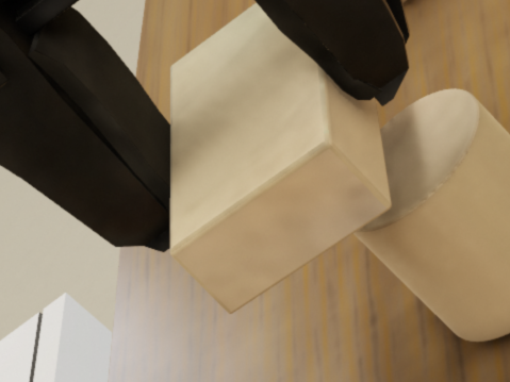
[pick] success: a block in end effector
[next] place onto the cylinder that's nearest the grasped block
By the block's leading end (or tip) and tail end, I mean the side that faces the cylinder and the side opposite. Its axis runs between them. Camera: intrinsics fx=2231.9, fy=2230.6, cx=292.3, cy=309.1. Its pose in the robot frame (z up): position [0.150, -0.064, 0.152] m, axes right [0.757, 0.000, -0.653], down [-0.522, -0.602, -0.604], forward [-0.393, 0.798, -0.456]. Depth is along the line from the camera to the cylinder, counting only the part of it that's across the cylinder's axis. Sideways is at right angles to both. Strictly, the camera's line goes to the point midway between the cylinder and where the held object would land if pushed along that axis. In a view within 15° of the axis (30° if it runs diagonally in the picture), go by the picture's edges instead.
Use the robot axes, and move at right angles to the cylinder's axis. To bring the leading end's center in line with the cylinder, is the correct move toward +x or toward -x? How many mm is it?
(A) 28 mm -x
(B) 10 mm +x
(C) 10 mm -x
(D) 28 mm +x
B
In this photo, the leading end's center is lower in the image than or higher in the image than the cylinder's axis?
lower
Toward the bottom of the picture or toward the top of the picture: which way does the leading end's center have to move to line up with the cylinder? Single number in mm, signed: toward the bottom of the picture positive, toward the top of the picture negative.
-12
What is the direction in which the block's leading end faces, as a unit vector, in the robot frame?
[-0.05, -0.03, -1.00]
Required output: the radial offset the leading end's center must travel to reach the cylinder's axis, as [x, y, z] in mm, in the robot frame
[10.2, 7.3, 0.0]
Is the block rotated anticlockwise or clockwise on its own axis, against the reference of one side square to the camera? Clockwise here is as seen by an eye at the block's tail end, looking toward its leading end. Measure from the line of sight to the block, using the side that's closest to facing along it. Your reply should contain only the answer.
clockwise
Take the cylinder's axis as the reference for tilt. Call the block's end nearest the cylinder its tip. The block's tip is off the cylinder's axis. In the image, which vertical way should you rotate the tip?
Up
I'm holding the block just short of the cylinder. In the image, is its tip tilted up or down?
Down
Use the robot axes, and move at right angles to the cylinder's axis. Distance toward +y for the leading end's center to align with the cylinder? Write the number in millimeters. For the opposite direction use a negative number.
7
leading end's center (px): [301, 161]
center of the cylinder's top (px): [406, 157]
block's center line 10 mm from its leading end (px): [261, 118]
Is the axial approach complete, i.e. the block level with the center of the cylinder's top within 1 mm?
no
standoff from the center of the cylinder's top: 14 mm
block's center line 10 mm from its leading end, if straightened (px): [258, 120]
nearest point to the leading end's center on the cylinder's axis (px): [349, 100]
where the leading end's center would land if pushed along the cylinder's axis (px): [358, 218]
